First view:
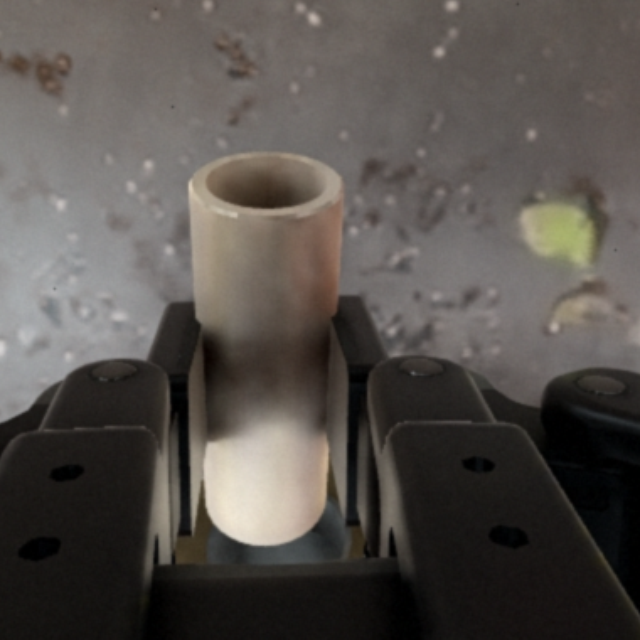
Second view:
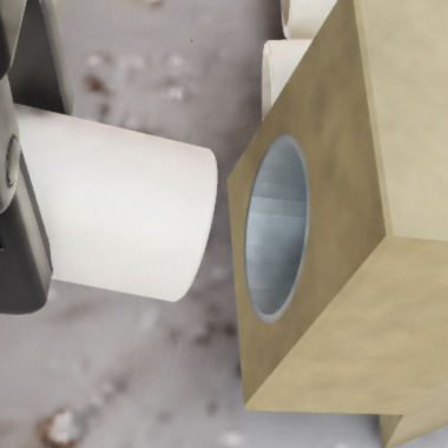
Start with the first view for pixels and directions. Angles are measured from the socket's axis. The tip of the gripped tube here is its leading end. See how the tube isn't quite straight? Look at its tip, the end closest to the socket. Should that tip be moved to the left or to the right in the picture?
Right

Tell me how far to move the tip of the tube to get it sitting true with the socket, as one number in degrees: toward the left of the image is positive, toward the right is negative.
-8°

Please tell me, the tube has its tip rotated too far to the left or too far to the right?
Too far to the left.

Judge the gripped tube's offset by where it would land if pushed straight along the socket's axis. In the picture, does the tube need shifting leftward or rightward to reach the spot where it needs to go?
It needs shifting rightward.
